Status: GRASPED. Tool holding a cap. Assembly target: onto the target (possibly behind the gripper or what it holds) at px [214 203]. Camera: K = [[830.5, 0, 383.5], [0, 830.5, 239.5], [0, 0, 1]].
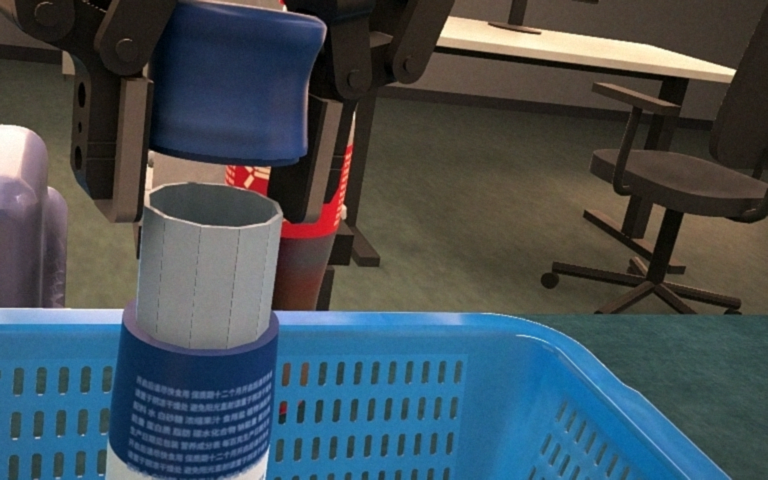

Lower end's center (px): (223, 151)
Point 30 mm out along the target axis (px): (224, 98)
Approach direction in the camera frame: [-0.16, 0.93, 0.34]
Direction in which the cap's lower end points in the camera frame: [-0.13, 0.96, 0.24]
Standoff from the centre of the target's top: 0.0160 m
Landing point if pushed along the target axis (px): (217, 206)
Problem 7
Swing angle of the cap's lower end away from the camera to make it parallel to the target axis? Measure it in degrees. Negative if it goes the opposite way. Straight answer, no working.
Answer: 6
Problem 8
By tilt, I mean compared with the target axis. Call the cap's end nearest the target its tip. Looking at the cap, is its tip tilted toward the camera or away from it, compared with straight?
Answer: toward
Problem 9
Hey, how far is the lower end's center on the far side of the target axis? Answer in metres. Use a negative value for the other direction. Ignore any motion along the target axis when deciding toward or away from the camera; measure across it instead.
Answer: -0.0025
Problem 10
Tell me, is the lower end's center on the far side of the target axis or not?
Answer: No
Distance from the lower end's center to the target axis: 0.0027 m
